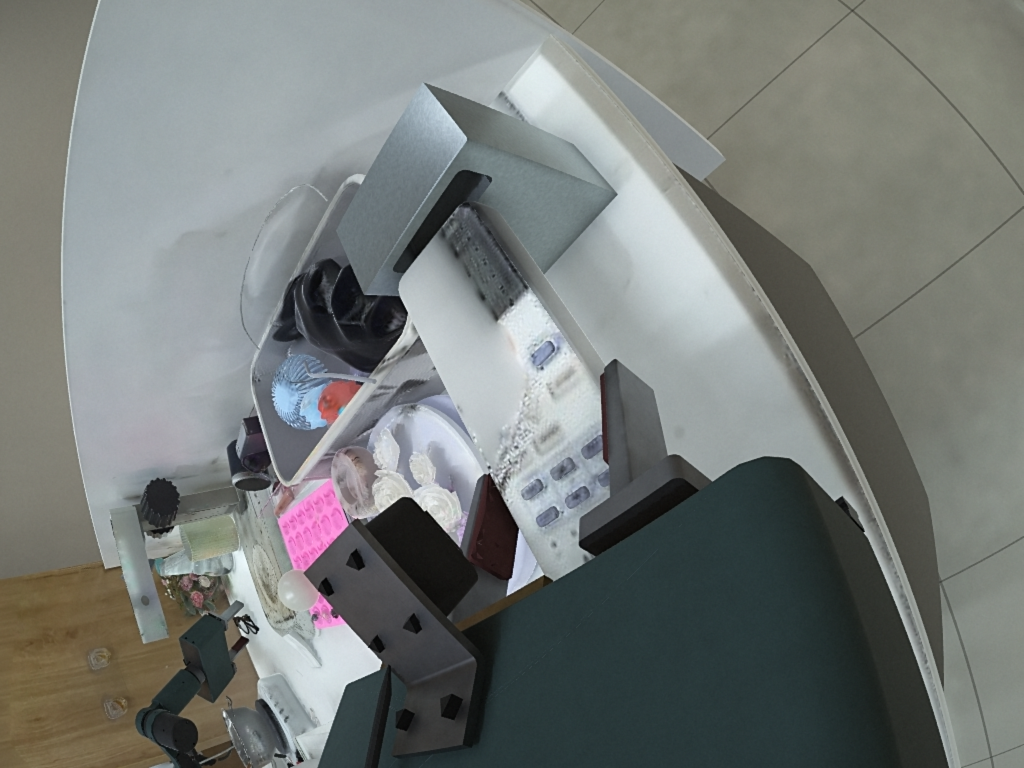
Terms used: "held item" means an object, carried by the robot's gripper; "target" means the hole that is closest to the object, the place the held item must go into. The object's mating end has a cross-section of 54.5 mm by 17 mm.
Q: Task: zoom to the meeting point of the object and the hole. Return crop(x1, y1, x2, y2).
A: crop(260, 110, 770, 620)
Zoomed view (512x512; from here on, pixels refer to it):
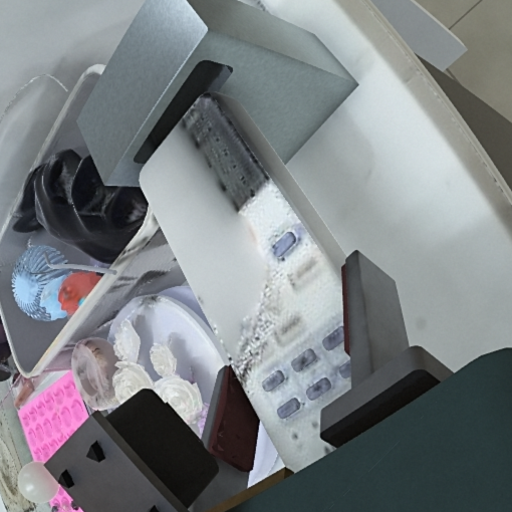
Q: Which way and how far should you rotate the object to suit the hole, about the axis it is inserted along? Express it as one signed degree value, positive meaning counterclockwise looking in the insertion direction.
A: +5°
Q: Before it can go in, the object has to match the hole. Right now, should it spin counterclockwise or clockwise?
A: counterclockwise
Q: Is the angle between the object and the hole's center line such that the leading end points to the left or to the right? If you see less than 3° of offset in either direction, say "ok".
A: ok
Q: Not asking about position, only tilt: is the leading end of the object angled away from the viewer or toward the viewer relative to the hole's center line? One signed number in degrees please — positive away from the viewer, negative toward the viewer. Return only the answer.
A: 0
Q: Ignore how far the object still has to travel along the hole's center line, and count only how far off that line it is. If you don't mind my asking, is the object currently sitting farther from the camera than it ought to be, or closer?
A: farther
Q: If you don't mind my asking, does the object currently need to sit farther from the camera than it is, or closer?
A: closer
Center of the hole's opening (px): (180, 116)
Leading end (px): (181, 134)
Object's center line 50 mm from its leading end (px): (237, 228)
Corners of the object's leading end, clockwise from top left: (202, 87), (229, 97), (163, 175), (136, 171)
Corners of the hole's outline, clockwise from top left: (201, 58), (236, 67), (164, 165), (130, 162)
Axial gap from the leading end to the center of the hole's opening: 1.6 mm
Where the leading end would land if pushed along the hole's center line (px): (180, 131)
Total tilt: 0°
